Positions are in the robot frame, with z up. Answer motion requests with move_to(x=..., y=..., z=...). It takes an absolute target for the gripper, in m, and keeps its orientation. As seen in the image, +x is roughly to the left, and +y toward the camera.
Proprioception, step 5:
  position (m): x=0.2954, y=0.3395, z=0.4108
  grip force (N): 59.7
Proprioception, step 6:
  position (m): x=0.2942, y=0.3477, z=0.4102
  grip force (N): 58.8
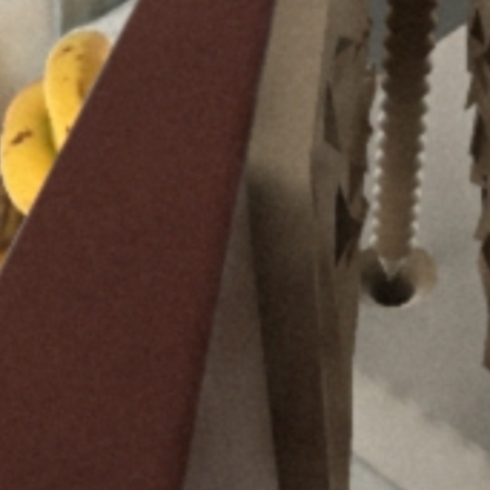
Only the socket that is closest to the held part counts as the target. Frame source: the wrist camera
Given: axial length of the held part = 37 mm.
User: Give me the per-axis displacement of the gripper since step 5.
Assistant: x=-0.0012, y=0.0082, z=-0.0006
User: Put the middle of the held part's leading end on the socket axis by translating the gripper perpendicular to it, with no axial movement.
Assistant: move_to(x=0.2943, y=0.3459, z=0.4102)
